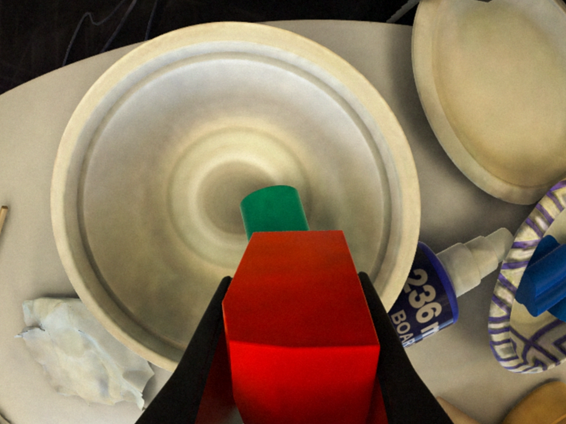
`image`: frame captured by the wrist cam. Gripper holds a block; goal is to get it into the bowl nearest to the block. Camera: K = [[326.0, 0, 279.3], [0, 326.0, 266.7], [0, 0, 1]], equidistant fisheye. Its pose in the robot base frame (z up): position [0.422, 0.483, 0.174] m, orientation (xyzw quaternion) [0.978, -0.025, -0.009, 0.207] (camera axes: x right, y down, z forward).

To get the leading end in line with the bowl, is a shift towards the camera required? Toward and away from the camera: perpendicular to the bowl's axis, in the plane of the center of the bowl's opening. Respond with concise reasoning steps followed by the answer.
Leading end at [298, 271], bowl at [218, 232]
Gap along the axis ≈ 15.4 mm
Pushed straight in, it lands at [297, 254]
Its miss has a component of 5.7 px away from the camera
Scale that way ≈ 2.5 px/mm
Offset = 5.7 / 2.5 = 2.3 mm
=> Yes
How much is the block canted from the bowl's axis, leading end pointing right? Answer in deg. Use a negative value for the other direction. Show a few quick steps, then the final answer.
Leading end at [298, 271]
50 mm back along its center line: [294, 376]
If it were straight, that would be at [309, 373]
The difference has a component of 13.3 px left
At about 4.78 px/mm, that's 13.3 / 4.78 = 2.8 mm
Its tail end leans asin(2.8 / 50) = 3° that way, so its leading end points right
=> 3
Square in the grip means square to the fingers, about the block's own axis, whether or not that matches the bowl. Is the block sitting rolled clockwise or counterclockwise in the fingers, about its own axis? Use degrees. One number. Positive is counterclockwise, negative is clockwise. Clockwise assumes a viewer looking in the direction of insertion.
-1
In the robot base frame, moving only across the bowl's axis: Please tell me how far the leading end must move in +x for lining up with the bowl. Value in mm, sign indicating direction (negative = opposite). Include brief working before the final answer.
Move right ≈ -30.8 mm, along [0.96, -0.26, 0.00]
Move away from the camera ≈ -2.3 mm, along [-0.26, -0.96, 0.00]
x: -30.8 × 0.96 + -2.3 × -0.26 = -29.0 mm
=> -29.0
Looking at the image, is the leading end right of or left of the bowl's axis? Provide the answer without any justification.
Right
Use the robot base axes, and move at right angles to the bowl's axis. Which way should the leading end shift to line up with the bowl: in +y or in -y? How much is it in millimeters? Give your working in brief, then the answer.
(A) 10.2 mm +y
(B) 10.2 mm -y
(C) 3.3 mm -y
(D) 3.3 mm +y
Move right ≈ -30.8 mm, along [0.96, -0.26, 0.00]
Move away from the camera ≈ -2.3 mm, along [-0.26, -0.96, 0.00]
y: -30.8 × -0.26 + -2.3 × -0.96 = 10.2 mm
=> A
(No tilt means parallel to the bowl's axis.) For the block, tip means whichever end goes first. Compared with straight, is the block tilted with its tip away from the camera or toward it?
It's tilted with its tip toward the camera.
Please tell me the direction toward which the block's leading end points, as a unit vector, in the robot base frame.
[0.06, 0.01, -1.00]
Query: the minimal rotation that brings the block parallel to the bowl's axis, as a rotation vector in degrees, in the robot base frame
[-1, 3, 0]
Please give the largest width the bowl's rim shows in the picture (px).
337 px
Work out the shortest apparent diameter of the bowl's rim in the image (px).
324 px
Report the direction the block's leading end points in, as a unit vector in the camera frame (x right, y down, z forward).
[0.07, -0.42, 0.91]
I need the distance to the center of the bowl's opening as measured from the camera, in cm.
12.3 cm
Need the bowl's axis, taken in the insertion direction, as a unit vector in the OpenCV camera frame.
[0.01, -0.41, 0.91]
